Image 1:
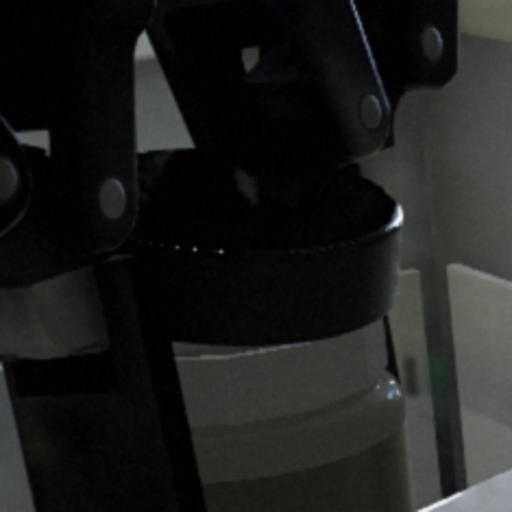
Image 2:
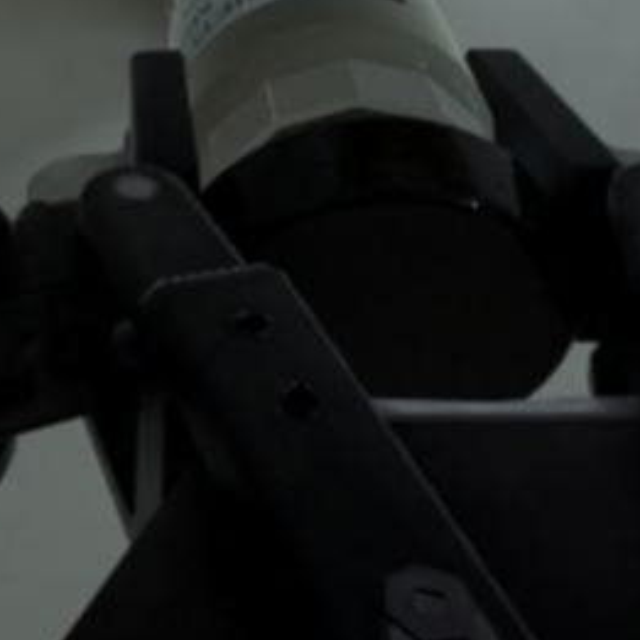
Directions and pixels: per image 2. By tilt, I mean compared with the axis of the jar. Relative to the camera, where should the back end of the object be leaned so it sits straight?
Toward the camera
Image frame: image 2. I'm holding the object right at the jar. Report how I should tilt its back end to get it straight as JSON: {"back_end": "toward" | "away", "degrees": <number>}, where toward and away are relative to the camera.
{"back_end": "toward", "degrees": 10}
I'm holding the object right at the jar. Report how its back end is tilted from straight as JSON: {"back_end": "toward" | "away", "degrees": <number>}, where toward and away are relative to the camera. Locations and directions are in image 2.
{"back_end": "away", "degrees": 10}
